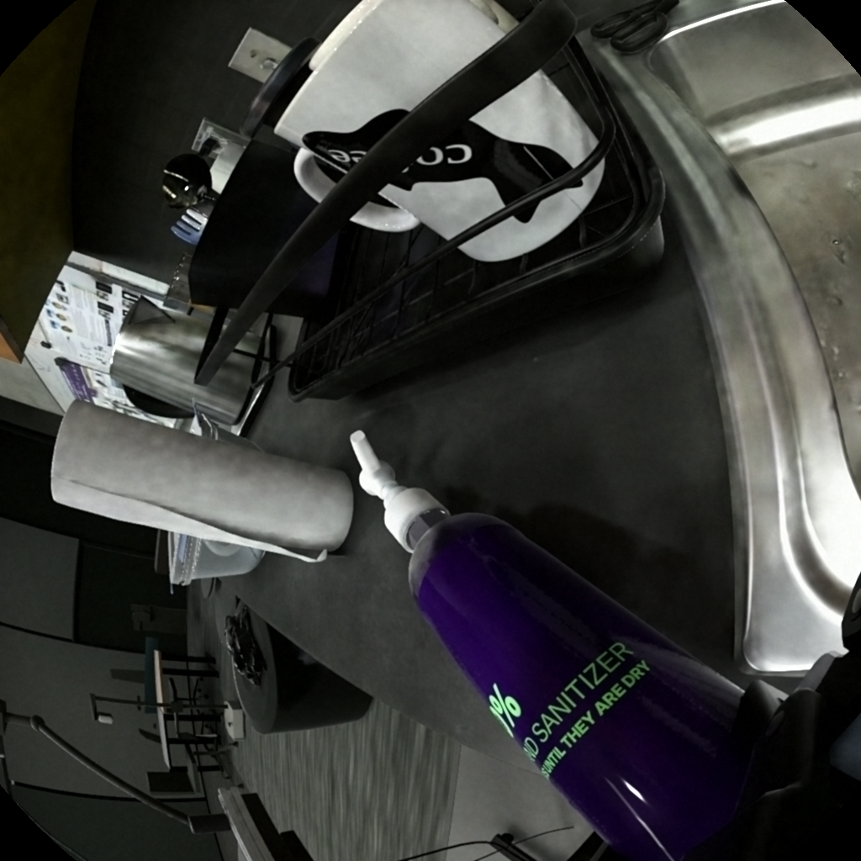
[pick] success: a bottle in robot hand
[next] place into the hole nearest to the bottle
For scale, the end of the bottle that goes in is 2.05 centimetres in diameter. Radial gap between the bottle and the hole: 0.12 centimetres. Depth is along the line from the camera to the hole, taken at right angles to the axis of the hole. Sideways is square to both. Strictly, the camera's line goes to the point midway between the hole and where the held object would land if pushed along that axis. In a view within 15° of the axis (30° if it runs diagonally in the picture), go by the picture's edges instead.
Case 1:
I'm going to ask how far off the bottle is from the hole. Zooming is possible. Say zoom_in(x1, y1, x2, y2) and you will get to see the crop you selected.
zoom_in(350, 440, 580, 670)
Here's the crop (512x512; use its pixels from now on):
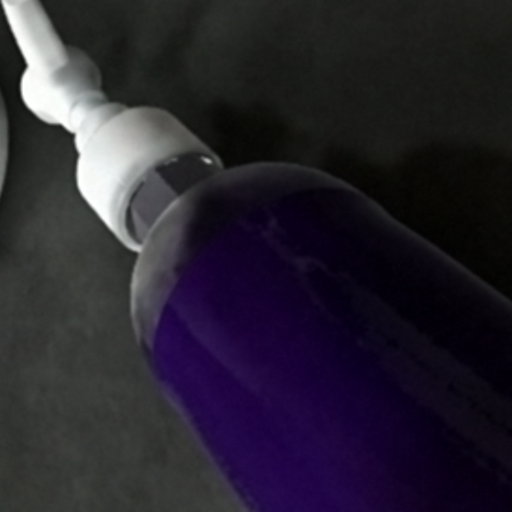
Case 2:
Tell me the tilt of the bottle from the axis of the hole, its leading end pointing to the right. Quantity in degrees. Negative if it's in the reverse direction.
1
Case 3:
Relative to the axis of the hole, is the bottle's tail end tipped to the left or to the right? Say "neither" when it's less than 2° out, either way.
neither
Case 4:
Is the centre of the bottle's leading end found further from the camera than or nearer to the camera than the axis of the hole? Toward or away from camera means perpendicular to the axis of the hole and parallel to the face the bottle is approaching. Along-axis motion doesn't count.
nearer
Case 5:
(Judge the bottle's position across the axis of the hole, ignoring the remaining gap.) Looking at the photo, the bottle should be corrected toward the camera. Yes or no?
No
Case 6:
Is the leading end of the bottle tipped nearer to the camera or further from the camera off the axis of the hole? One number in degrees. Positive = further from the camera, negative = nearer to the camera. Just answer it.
11
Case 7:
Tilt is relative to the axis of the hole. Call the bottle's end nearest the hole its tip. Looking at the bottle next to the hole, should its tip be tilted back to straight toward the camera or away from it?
Its tip should be tilted back toward the camera.
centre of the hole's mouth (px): [173, 202]
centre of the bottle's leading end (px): [179, 203]
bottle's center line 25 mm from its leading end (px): [240, 267]
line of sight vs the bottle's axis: 39°
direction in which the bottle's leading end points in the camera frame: [-0.43, -0.25, 0.87]
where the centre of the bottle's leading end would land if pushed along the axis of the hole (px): [164, 187]
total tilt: 11°
